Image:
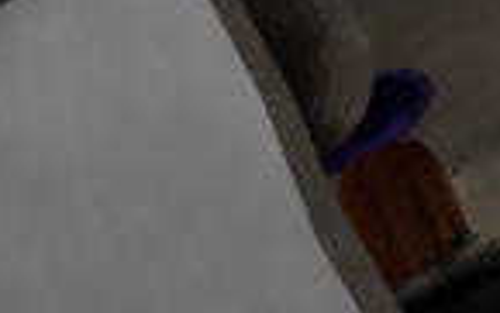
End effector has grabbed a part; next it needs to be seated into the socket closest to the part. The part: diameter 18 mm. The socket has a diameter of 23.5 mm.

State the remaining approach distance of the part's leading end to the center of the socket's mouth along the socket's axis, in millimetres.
6.2 mm
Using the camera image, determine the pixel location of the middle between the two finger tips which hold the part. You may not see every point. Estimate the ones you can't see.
(450, 301)
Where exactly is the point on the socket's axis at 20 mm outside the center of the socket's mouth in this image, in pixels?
(417, 232)
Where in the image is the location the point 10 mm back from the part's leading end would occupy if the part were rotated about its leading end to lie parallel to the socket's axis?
(414, 218)
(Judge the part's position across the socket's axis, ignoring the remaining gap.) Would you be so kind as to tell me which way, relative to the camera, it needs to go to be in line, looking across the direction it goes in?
Toward the camera
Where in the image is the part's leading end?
(383, 165)
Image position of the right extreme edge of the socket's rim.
(421, 87)
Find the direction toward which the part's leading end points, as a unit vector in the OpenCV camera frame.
[-0.36, -0.83, 0.42]
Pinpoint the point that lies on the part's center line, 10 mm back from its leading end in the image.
(407, 222)
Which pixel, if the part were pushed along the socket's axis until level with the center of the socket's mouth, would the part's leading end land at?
(365, 134)
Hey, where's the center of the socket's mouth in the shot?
(354, 126)
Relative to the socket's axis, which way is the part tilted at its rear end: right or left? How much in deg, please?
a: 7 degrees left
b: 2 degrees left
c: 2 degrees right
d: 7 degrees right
a
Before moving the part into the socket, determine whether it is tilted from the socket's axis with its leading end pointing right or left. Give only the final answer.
Right
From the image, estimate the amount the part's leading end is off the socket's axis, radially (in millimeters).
4.4
